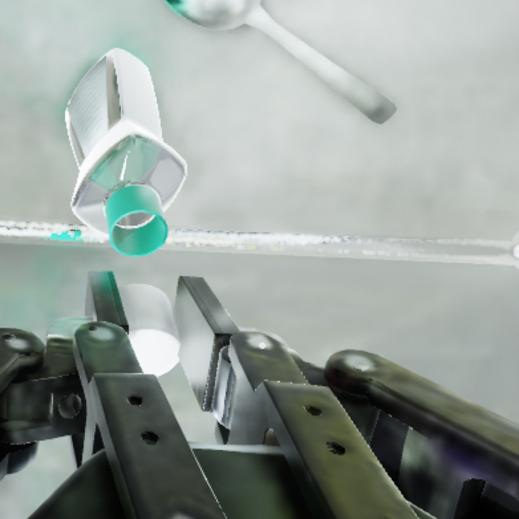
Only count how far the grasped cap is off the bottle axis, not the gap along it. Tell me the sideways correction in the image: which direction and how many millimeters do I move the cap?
Right, 6.8 mm
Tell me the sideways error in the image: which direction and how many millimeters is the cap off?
Left, 6.8 mm
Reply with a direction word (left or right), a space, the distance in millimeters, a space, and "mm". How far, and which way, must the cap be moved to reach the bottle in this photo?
right 6.8 mm
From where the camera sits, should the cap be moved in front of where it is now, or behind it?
in front
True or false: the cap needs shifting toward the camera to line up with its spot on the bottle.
True
